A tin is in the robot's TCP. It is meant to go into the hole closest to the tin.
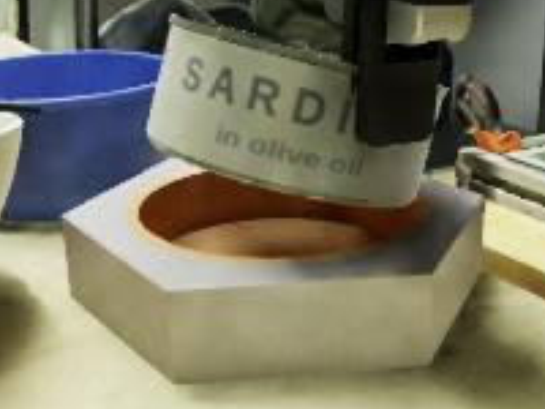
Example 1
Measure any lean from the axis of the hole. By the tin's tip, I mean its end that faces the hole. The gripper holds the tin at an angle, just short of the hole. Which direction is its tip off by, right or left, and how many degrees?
Left, 14 degrees
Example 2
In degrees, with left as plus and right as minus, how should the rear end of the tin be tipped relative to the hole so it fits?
+14°
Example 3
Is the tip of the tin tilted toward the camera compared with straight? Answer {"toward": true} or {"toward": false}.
{"toward": true}
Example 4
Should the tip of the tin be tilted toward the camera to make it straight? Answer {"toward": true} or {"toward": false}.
{"toward": false}
